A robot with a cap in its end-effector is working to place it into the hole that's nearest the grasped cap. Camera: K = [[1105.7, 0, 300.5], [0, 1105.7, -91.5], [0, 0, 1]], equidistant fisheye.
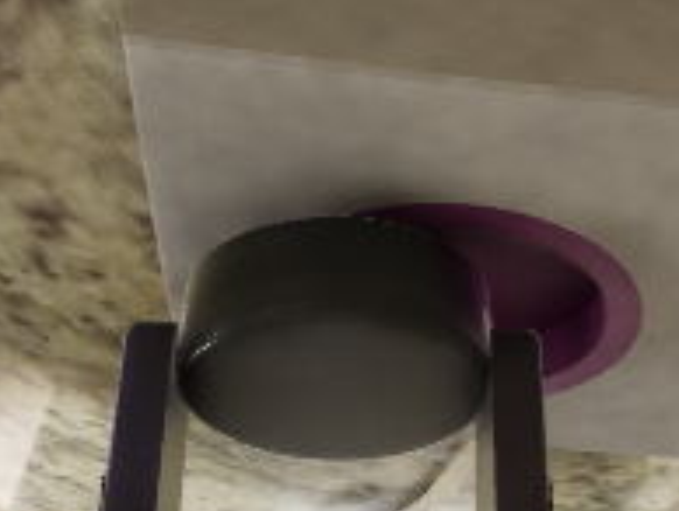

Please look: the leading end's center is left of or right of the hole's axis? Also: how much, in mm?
left, 16.1 mm

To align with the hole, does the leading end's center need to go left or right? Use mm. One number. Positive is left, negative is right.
-16.1

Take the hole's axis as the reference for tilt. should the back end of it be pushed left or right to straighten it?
left

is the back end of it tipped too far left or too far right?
right

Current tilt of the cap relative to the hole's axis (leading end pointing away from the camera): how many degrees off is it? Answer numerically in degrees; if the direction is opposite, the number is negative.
1

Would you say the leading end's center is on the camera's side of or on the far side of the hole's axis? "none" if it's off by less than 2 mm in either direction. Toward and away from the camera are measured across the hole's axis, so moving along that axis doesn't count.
camera's side

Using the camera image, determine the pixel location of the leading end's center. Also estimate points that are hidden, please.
(336, 305)

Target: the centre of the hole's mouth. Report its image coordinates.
(456, 316)

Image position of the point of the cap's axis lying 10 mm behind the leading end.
(335, 369)

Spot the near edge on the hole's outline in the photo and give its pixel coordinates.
(476, 228)

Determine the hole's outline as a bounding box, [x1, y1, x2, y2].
[307, 226, 607, 388]

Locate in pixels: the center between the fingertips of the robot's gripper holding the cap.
(334, 355)

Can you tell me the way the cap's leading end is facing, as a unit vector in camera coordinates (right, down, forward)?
[0.04, -0.59, 0.81]

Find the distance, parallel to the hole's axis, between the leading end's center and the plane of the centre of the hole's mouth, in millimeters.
4.5 mm

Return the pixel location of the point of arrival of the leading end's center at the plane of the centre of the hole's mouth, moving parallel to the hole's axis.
(342, 277)

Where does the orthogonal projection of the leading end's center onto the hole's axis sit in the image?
(453, 343)
